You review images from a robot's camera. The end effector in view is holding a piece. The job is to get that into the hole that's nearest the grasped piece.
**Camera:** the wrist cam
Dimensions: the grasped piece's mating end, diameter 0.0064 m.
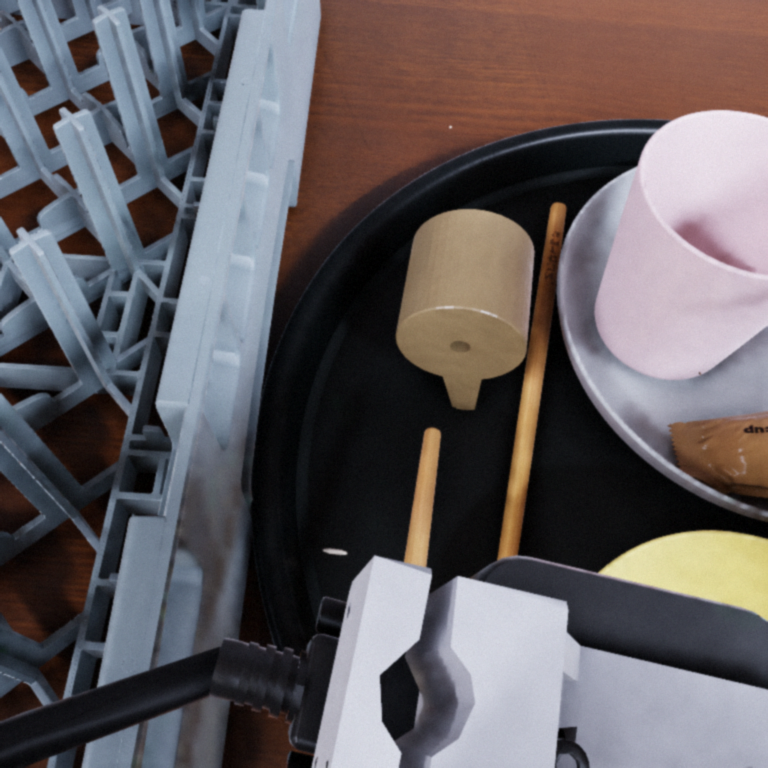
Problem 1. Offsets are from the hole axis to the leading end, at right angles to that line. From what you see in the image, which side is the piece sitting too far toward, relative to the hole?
The left
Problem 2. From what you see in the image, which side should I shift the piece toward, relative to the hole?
The right
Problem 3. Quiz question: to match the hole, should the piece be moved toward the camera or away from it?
Toward it
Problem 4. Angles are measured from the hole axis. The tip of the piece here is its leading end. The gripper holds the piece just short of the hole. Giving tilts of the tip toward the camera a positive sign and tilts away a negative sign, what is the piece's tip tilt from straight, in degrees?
-7°
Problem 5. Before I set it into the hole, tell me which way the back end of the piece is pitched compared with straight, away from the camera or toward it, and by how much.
Toward the camera by 7°
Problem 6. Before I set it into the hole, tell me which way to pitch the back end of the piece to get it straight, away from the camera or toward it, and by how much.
Away from the camera by 7°
